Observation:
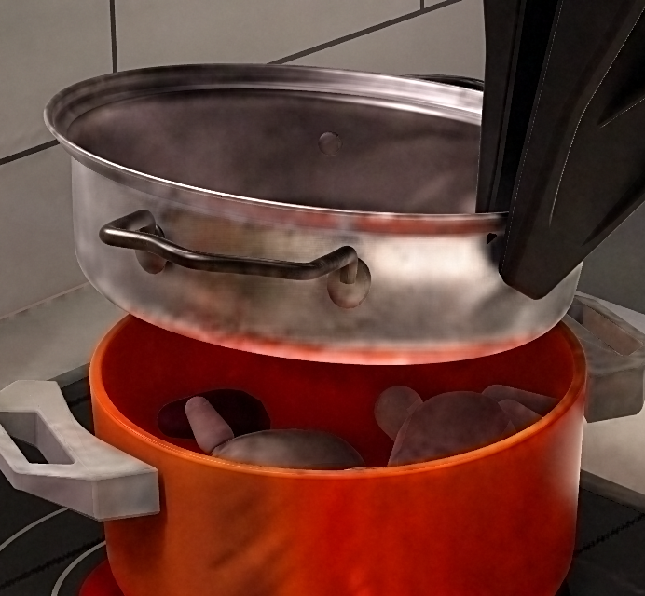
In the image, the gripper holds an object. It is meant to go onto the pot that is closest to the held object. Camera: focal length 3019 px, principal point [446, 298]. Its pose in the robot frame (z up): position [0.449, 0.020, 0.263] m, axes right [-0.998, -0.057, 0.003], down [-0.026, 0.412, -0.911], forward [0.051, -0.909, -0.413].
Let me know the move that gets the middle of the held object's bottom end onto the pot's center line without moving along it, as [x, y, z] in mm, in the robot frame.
[-3.6, 8.2, 0.0]

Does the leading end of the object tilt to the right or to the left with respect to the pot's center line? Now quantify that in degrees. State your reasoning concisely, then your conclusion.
Leading end at [321, 295]
20 mm back along its center line: [332, 182]
If it were straight, that would be at [319, 186]
The difference has a component of 13.4 px to the right
At about 6.0 px/mm, that's 13.4 / 6.0 = 2.2 mm
Its upper end leans asin(2.2 / 20) = 6° that way, so its leading end points to the left
=> Left, 6°

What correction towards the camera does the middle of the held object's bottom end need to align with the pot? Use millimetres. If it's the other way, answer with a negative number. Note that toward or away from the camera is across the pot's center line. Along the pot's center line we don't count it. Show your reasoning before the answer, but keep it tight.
Leading end at [321, 295], pot at [338, 359]
Gap along the axis ≈ 7.9 mm
Pushed straight on, it lands at [321, 338]
Its miss has a component of 21.6 px further from the camera
Scale that way ≈ 2.53 px/mm
Offset = 21.6 / 2.53 = 8.5 mm
=> +8.5

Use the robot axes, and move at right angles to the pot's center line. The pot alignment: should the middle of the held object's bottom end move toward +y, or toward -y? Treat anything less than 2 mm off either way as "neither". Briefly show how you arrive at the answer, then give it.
Move to the right ≈ 2.8 mm, along [-1.00, -0.10, 0.00]
Move further from the camera ≈ -8.5 mm, along [0.10, -1.00, 0.00]
y: 2.8 × -0.1 + -8.5 × -1.0 = 8.2 mm
=> +y

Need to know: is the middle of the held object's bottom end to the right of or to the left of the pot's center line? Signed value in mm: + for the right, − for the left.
-2.8

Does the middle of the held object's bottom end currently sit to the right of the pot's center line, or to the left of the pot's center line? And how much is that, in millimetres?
Left, 2.8 mm

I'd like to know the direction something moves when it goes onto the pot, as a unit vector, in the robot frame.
[0.00, 0.00, -1.00]

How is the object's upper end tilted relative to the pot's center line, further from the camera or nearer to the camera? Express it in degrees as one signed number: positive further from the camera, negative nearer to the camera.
+7

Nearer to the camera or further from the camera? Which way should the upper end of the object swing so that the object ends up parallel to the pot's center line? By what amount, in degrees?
Nearer, 7°

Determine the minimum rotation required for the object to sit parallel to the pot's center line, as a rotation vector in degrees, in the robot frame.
[-8, 6, 0]

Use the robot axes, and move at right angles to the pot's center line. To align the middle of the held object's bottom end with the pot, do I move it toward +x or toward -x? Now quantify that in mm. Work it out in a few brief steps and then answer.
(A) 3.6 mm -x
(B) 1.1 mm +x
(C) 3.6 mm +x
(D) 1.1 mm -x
Move to the right ≈ 2.8 mm, along [-1.00, -0.10, 0.00]
Move further from the camera ≈ -8.5 mm, along [0.10, -1.00, 0.00]
x: 2.8 × -1.0 + -8.5 × 0.1 = -3.6 mm
=> A
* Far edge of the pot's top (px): [336, 259]
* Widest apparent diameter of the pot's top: 497 px
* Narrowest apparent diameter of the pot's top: 215 px
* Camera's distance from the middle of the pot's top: 50.7 cm
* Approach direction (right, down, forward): [0.00, 0.91, 0.41]
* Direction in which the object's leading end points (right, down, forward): [-0.11, 0.95, 0.29]
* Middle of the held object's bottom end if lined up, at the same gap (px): [338, 316]
